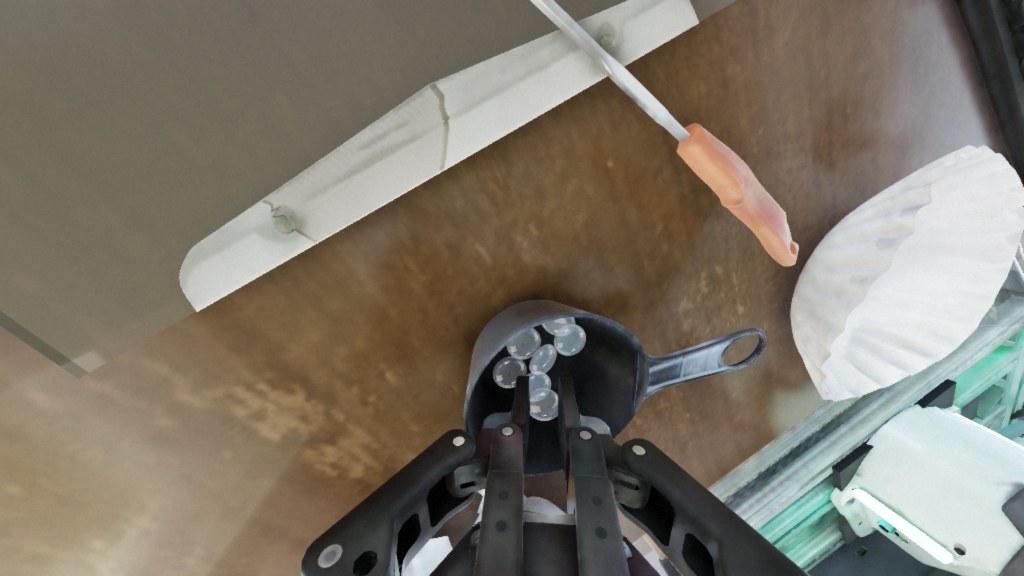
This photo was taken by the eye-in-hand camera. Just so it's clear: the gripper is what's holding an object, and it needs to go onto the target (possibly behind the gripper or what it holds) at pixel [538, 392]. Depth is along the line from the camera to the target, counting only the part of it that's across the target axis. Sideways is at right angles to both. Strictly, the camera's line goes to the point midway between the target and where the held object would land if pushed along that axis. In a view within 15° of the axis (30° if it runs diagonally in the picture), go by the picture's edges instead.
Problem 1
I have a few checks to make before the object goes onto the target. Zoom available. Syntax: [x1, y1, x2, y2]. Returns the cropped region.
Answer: [500, 360, 600, 460]
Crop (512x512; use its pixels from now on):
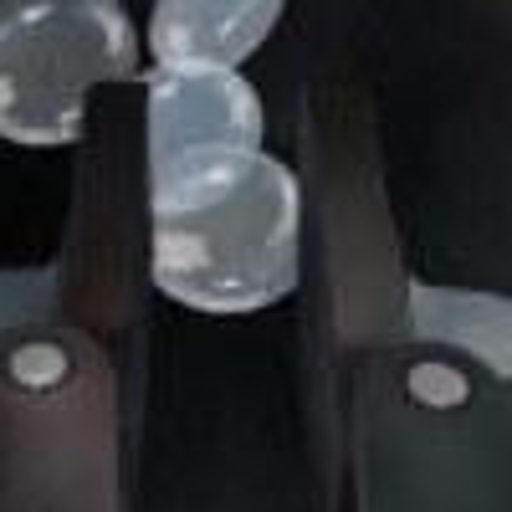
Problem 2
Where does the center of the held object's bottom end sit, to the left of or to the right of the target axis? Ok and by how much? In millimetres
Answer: right, 0.1 mm
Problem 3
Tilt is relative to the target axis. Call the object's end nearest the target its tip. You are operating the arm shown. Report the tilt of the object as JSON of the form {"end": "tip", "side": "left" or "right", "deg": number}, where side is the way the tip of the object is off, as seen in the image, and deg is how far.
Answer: {"end": "tip", "side": "right", "deg": 18}
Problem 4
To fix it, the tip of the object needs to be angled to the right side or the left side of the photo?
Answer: It needs to be angled to the left side.
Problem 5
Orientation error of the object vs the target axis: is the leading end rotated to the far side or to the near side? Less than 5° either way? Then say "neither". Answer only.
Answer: far side
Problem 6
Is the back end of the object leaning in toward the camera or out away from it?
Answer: toward
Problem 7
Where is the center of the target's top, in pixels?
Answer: (199,166)
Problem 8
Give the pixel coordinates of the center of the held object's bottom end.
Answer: (222,206)
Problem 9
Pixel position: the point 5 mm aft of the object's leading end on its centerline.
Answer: (223,238)
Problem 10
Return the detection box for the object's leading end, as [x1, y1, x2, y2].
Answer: [138, 135, 307, 275]
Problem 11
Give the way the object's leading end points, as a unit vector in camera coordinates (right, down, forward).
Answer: [0.08, -0.33, 0.94]
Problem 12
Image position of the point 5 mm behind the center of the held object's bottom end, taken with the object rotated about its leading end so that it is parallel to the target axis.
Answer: (240,237)
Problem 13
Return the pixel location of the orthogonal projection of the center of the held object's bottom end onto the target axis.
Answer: (222,206)
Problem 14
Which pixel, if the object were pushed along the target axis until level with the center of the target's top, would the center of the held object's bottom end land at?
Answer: (199,166)
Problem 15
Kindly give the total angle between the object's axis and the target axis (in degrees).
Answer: 21°
